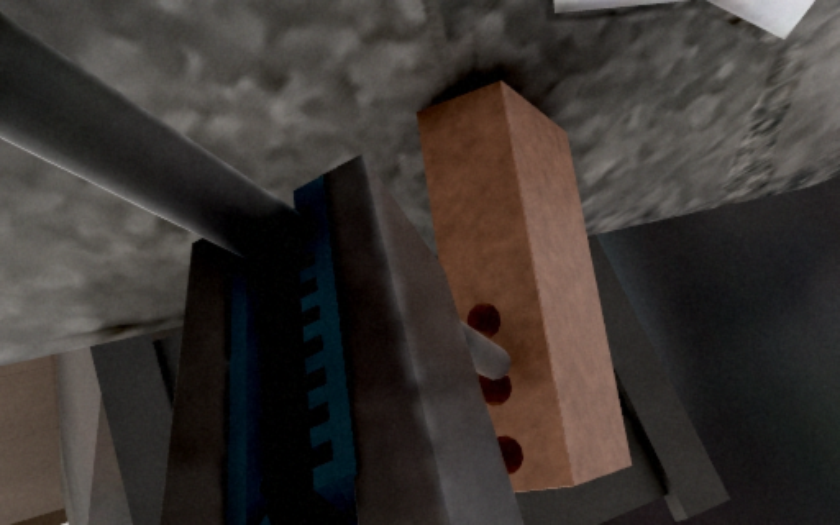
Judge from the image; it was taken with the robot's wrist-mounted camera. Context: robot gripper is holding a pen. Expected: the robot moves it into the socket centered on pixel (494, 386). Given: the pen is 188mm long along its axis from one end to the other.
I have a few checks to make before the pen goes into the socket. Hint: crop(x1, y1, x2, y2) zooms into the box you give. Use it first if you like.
crop(400, 280, 570, 450)
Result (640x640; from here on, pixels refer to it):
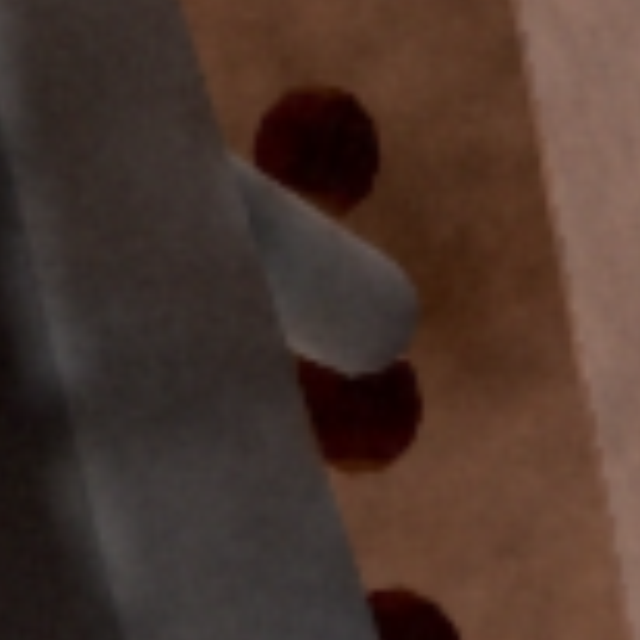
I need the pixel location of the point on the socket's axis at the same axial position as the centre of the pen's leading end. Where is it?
[321, 403]
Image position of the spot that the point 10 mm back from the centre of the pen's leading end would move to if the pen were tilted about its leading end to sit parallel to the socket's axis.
[296, 315]
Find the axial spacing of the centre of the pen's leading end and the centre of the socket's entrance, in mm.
5.1 mm
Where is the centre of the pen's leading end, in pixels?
[366, 318]
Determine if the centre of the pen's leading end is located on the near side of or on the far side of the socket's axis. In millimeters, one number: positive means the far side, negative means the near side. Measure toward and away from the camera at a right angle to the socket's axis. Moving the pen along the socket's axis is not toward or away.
-3.1
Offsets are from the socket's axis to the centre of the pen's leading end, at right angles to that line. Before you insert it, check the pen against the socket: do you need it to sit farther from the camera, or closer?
Farther
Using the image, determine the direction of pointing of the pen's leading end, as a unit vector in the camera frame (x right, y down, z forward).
[0.33, 0.26, 0.91]
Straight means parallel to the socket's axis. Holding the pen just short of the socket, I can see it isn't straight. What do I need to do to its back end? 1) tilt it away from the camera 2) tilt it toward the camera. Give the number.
1
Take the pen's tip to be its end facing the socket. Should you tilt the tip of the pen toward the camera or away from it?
toward
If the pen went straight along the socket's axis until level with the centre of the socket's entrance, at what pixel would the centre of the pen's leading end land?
[400, 319]
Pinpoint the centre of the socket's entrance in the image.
[355, 402]
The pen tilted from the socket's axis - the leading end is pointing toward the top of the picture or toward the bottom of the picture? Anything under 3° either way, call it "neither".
down
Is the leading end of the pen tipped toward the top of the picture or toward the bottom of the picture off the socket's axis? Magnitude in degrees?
down, 7°
